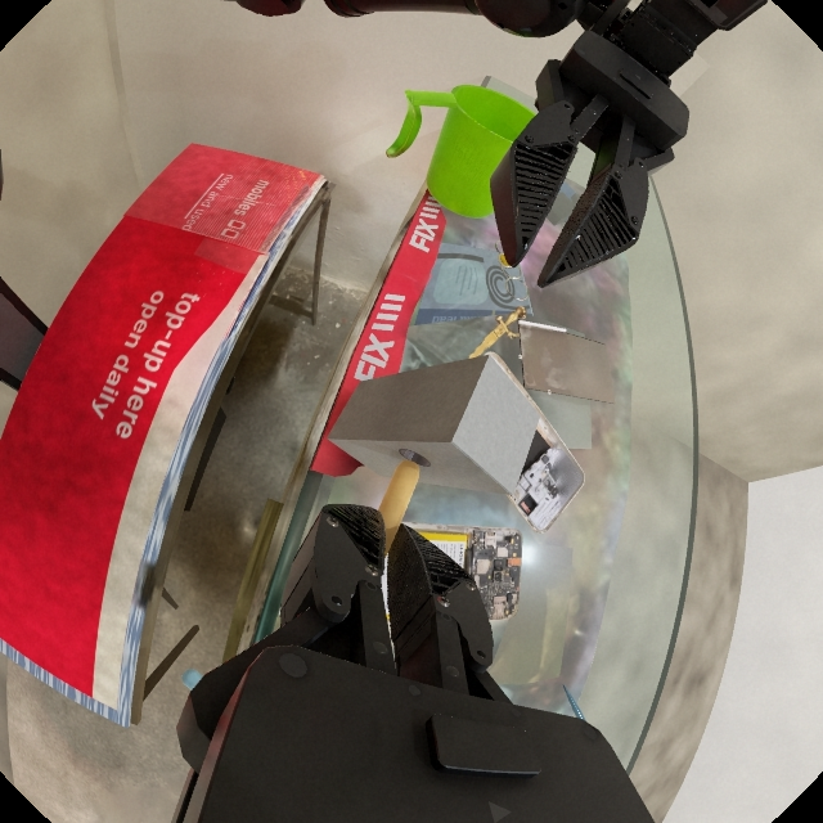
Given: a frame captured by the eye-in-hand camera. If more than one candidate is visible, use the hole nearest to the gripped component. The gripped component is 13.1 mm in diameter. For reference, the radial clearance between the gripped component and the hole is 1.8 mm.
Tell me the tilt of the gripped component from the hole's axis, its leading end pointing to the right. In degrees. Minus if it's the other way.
-3
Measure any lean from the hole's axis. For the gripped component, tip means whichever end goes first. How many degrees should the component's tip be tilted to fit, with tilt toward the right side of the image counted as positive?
3°
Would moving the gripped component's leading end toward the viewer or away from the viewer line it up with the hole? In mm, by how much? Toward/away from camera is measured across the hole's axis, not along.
Hard to tell from this view: probably between 6.0 mm toward and 5.0 mm away. I'd look again from closer, or from another side.
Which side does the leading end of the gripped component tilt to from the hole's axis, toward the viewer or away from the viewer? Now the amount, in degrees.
Away, 12°
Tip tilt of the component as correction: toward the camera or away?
As correction, the tip should be tilted 12° toward the camera.
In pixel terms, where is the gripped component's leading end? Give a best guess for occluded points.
(410, 465)
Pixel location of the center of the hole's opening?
(414, 457)
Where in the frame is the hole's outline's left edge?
(400, 450)
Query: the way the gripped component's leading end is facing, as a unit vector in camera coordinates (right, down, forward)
[0.34, -0.75, 0.57]
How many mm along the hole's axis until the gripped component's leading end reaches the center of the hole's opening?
3.8 mm
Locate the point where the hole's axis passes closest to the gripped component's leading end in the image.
(411, 464)
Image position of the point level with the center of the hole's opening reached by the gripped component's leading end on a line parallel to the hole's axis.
(413, 459)
